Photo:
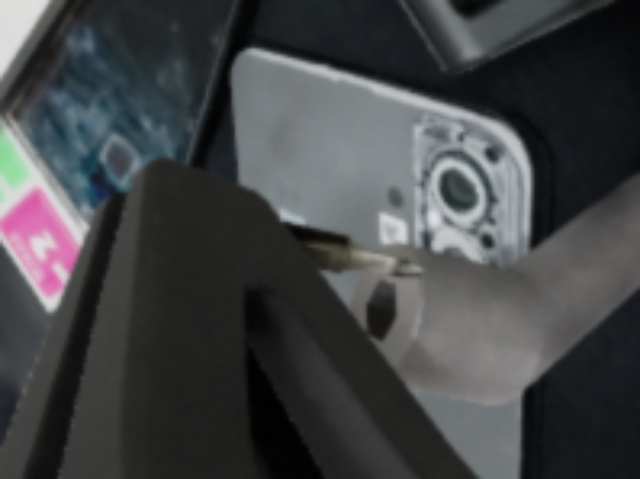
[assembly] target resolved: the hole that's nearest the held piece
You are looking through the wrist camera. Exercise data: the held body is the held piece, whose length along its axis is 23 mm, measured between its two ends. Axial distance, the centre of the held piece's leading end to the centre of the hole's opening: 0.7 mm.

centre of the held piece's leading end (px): (420, 271)
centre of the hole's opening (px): (381, 310)
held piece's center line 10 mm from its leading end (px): (336, 252)
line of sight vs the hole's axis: 62 degrees
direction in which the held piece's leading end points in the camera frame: [0.91, 0.23, 0.33]
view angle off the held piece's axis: 64 degrees
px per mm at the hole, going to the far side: 4.1
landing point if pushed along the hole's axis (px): (426, 273)
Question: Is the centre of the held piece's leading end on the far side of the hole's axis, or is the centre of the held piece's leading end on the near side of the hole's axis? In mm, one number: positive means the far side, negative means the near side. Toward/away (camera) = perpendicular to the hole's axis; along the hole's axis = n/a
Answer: -8.1
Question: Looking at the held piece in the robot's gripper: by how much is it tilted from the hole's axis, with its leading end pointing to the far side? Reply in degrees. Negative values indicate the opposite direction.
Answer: -4
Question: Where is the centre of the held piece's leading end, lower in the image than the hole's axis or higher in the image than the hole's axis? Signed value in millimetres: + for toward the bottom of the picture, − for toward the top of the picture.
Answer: -5.2
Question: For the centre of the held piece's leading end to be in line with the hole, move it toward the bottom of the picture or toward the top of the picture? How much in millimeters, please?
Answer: 5.2 mm down
